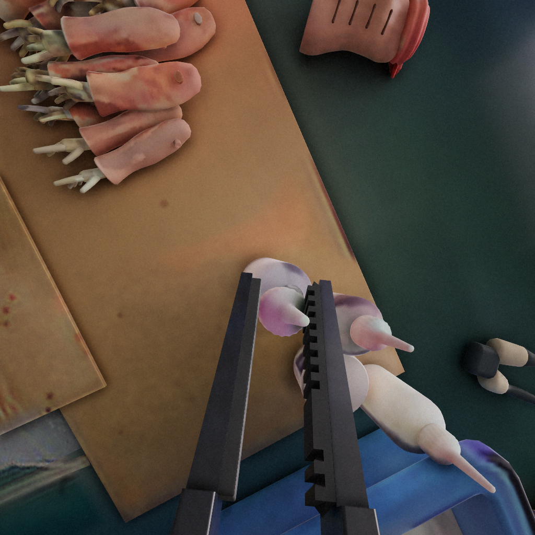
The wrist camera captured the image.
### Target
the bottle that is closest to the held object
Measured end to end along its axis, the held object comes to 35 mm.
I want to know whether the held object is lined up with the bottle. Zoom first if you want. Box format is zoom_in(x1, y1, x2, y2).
zoom_in(170, 220, 320, 370)
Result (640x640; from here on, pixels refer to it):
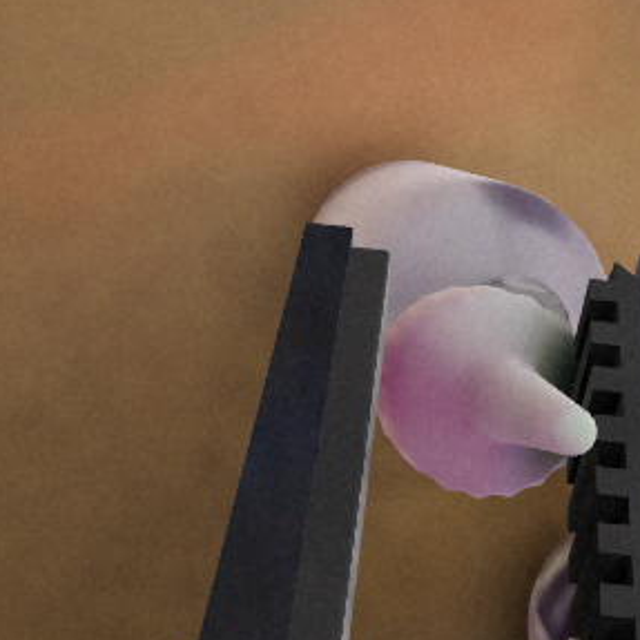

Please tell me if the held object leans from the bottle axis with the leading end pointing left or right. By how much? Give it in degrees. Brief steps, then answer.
Leading end at [465, 381]
30 mm back along its center line: [547, 419]
If it were straight, that would be at [535, 485]
The difference has a component of 12.5 px right
At about 16.11 px/mm, that's 12.5 / 16.11 = 0.8 mm
Its back end leans asin(0.8 / 30) = 2° that way, so its leading end points left
=> left, 2°

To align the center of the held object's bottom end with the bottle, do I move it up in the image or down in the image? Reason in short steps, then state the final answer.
Leading end at [465, 381], bottle at [518, 342]
Gap along the axis ≈ 28.4 mm
Pushed straight on, it lands at [428, 327]
Its miss has a component of 16.3 px up in the image
Scale that way ≈ 8.95 px/mm
Offset = 16.3 / 8.95 = 1.8 mm
=> down

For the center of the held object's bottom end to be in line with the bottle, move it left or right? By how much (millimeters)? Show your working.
Leading end at [465, 381], bottle at [518, 342]
Gap along the axis ≈ 28.4 mm
Pushed straight on, it lands at [428, 327]
Its miss has a component of 89.4 px left
Scale that way ≈ 8.94 px/mm
Offset = 89.4 / 8.94 = 10.0 mm
=> right, 10.0 mm

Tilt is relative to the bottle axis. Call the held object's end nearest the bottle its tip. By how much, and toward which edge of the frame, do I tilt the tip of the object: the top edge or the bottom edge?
8° toward the top edge

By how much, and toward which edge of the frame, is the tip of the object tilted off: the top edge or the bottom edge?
8° toward the bottom edge
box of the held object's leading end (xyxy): [371, 285, 558, 479]
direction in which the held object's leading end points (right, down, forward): [-0.13, 0.07, 0.99]
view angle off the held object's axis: 11°
